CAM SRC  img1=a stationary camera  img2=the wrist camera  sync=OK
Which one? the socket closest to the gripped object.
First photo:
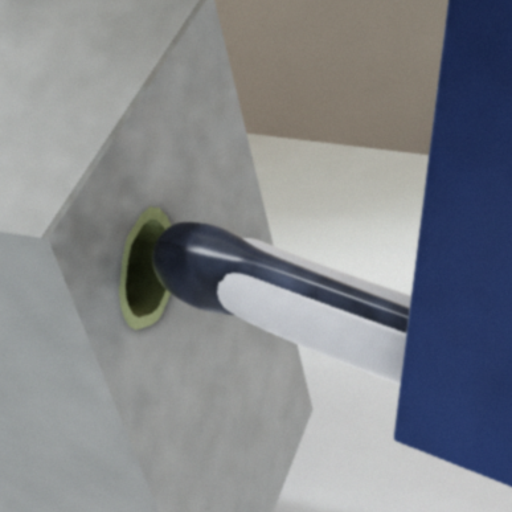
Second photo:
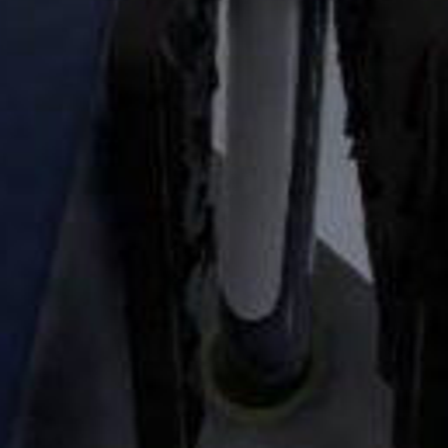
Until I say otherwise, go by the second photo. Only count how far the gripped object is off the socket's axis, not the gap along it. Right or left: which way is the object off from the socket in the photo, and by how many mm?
Right, 0.7 mm

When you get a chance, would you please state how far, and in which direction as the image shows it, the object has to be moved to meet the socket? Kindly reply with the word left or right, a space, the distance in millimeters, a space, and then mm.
left 0.7 mm

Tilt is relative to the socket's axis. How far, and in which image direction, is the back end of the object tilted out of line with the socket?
15.2° to the right

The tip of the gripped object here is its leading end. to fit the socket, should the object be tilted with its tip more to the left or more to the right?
right

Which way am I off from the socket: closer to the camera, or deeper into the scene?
Closer to the camera.
